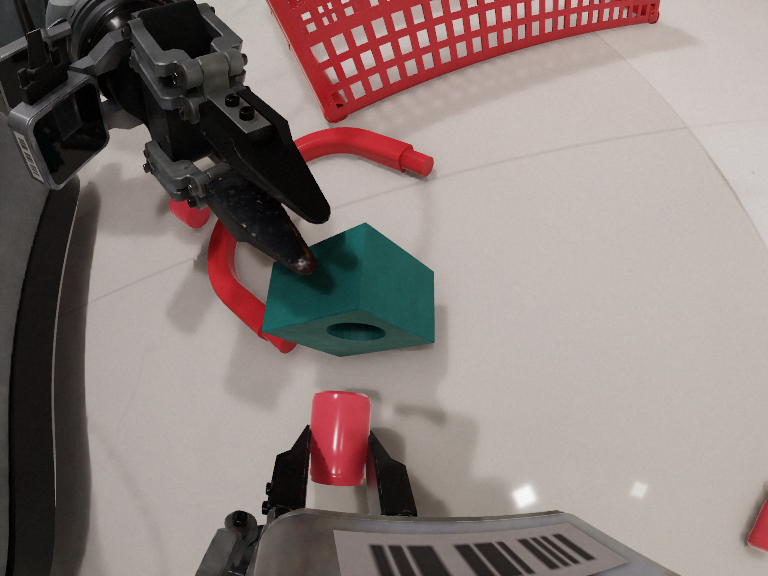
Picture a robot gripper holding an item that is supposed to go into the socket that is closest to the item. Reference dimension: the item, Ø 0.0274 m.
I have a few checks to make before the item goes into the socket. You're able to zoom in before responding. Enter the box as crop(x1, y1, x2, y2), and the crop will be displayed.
crop(230, 280, 450, 500)
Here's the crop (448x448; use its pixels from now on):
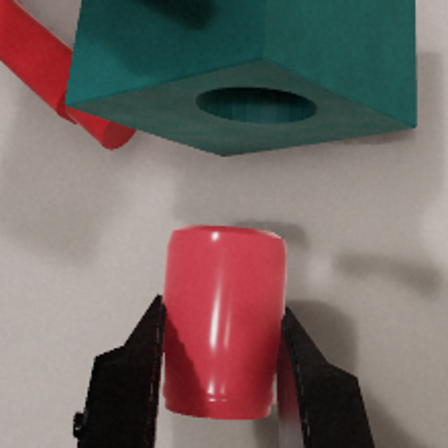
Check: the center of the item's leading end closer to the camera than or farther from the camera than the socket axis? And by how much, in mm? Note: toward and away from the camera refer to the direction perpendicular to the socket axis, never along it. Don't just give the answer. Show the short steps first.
Leading end at (228, 230), socket at (256, 106)
Gap along the axis ≈ 28.5 mm
Pushed straight in, it lands at (237, 111)
Its miss has a component of 6.4 px farther from the camera
Scale that way ≈ 1.2 px/mm
Offset = 6.4 / 1.2 = 5.3 mm
Answer: Farther, 5.3 mm
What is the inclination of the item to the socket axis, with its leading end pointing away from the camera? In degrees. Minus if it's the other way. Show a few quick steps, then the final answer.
If it were straight, the item would be seen about 83° from end-on
It's seen about 86° from end-on
Its back end leans 86 - 83 = 3° farther from the camera, so its leading end points closer to the camera
Answer: -3
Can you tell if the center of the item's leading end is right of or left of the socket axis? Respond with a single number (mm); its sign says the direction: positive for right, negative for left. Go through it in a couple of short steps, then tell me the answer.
Leading end at (228, 230), socket at (256, 106)
Gap along the axis ≈ 28.5 mm
Pushed straight in, it lands at (237, 111)
Its miss has a component of 18.9 px left
Scale that way ≈ 4.25 px/mm
Offset = 18.9 / 4.25 = 4.4 mm
Answer: -4.4
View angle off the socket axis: 73 degrees
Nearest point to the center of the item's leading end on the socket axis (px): (248, 228)
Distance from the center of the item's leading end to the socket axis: 7.0 mm
